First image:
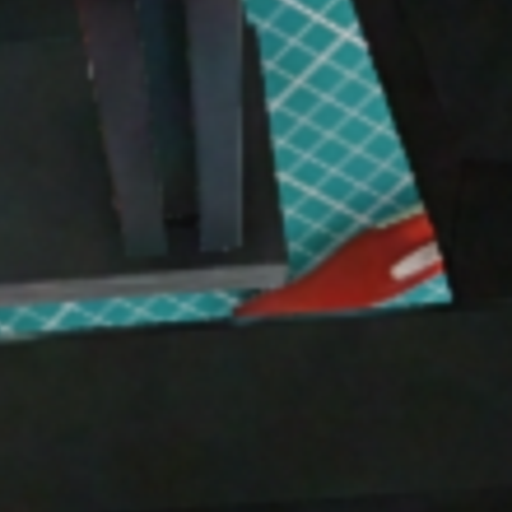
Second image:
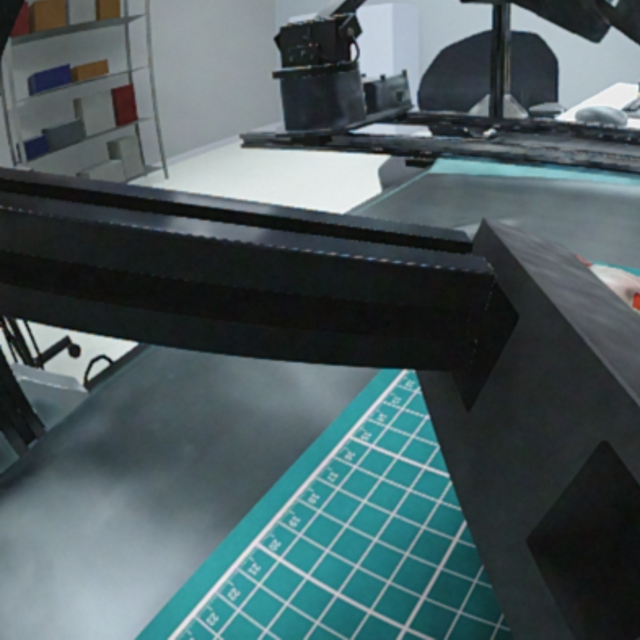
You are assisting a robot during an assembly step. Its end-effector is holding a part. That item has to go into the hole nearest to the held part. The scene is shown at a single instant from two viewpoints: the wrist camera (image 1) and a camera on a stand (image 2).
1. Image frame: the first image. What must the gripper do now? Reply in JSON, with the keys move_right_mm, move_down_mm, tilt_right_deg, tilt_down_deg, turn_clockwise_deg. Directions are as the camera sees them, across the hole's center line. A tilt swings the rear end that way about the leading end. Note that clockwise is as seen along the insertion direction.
{"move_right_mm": -1.2, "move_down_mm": -6.3, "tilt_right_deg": 0, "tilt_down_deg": 10, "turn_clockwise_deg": 1}
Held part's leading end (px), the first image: (179, 192)
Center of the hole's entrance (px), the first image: (172, 160)
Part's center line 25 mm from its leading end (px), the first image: (172, 124)
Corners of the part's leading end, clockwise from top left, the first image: (121, 140), (227, 131), (242, 248), (126, 258)
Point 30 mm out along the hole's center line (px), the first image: (164, 110)
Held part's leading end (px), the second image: (465, 298)
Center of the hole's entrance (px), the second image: (474, 333)
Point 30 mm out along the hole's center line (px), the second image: (322, 296)
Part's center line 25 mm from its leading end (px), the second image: (330, 285)
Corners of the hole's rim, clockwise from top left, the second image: (480, 259), (520, 316), (468, 414), (440, 345)
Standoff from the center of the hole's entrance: 4.6 mm
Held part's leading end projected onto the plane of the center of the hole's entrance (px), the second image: (486, 304)
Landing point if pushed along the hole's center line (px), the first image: (180, 198)
